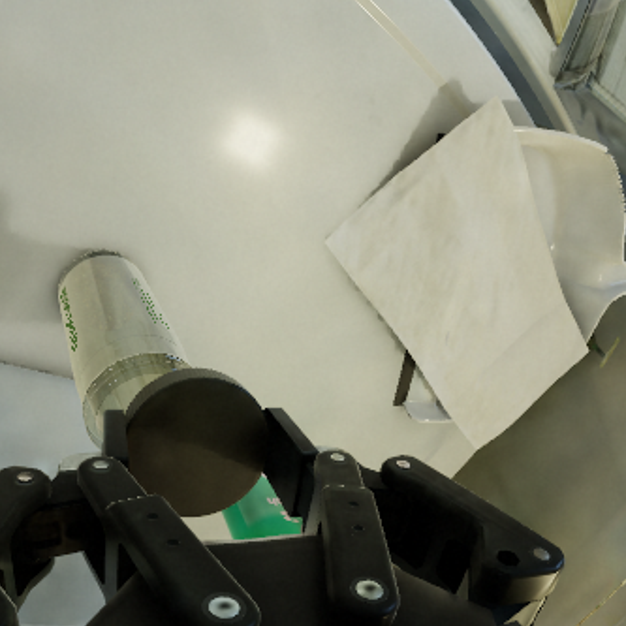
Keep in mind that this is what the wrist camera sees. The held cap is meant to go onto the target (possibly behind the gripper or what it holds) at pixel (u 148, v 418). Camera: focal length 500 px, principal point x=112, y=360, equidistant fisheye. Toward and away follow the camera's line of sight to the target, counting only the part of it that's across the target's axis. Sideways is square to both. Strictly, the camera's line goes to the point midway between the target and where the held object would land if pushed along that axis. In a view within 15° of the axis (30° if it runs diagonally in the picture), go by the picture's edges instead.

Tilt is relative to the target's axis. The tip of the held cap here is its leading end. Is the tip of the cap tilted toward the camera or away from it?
away
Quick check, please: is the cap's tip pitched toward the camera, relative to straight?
No
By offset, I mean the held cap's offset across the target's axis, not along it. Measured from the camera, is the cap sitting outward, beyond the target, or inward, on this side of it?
Outward
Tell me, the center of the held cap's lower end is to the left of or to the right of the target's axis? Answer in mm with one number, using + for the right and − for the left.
11.6
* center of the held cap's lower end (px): x=191, y=437
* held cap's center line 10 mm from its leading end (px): x=196, y=448
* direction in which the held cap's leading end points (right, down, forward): [-0.04, -0.22, 0.97]
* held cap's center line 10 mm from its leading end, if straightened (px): x=199, y=457
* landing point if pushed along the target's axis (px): x=181, y=414
